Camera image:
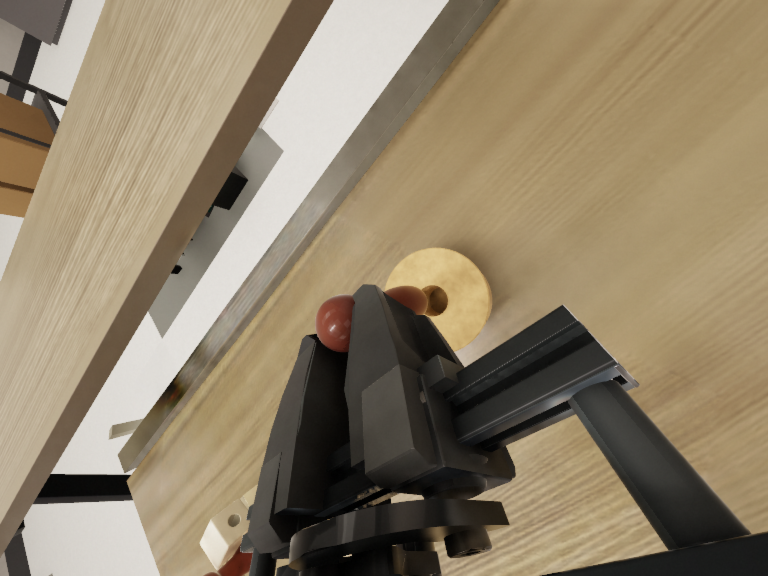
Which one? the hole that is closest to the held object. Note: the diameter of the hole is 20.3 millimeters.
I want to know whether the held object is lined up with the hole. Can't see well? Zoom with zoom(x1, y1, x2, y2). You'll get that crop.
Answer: zoom(350, 230, 450, 330)
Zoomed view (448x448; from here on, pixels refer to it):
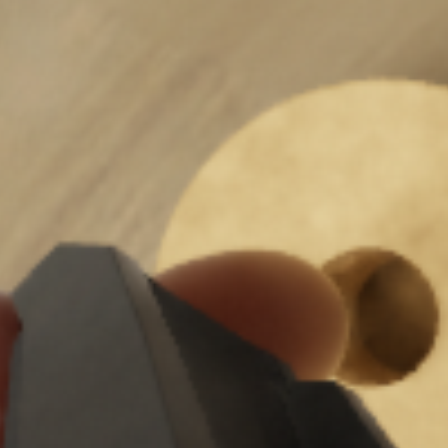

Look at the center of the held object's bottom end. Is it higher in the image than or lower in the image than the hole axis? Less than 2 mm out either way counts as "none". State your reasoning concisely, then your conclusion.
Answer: Leading end at (282, 324), hole at (367, 317)
Gap along the axis ≈ 35.0 mm
Pushed straight in, it lands at (356, 320)
Its miss has a component of 2.9 px down in the image
Scale that way ≈ 6.91 px/mm
Offset = 2.9 / 6.91 = 0.4 mm
Answer: none
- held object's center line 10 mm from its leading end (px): (251, 333)
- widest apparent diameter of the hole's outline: 141 px
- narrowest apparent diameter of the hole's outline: 138 px
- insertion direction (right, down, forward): [0.41, 0.03, 0.91]
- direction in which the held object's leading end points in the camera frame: [0.44, -0.05, 0.89]
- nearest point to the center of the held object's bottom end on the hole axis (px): (296, 321)
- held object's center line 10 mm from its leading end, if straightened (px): (255, 326)
